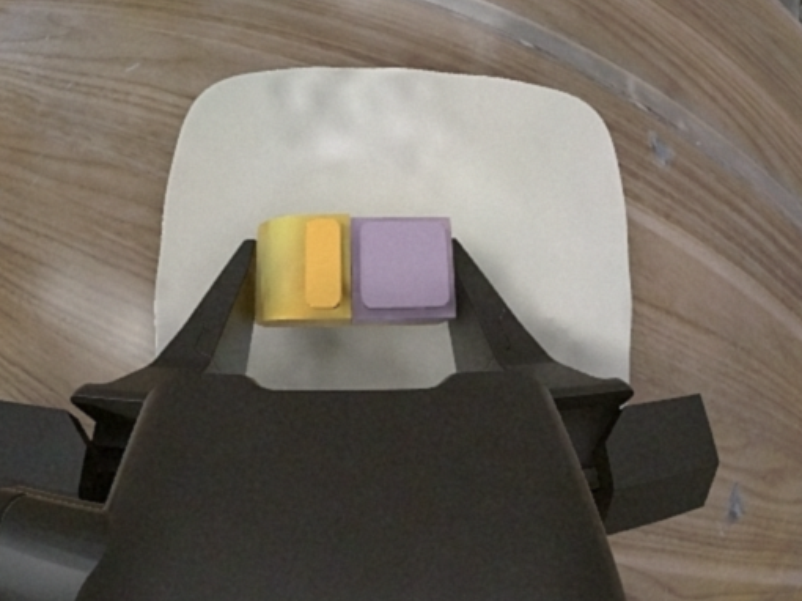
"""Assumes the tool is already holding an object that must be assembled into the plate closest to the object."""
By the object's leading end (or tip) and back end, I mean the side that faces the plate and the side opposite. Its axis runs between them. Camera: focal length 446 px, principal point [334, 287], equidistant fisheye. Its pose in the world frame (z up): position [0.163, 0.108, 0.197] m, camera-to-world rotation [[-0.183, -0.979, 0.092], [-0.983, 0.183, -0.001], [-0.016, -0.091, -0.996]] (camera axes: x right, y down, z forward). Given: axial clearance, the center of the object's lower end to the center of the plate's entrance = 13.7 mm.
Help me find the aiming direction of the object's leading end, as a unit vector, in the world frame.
[-0.07, 0.00, -1.00]
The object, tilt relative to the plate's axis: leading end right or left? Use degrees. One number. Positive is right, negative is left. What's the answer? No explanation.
1
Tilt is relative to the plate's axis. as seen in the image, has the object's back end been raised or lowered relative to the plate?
it's been raised.
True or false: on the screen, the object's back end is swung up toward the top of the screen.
True
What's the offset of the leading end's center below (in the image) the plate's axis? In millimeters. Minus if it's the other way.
-6.4
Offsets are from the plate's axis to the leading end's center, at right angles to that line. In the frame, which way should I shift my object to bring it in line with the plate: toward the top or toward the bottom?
bottom
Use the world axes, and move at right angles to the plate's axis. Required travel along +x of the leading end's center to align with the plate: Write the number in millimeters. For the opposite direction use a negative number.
-10.8
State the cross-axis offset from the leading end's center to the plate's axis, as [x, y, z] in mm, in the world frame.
[-10.8, -22.7, 0.0]
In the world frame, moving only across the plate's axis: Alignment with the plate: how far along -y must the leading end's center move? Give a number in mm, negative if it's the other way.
22.7
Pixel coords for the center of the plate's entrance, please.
[410, 302]
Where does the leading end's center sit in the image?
[350, 283]
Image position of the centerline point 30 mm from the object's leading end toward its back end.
[350, 266]
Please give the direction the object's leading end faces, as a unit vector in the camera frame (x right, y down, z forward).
[0.03, 0.16, 0.99]
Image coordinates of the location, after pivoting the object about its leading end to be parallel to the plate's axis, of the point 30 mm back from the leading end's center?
[352, 273]
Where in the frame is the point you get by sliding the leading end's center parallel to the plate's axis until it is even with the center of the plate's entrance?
[349, 286]
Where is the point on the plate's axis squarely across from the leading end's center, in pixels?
[416, 300]
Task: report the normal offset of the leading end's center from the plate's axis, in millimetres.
25.1 mm
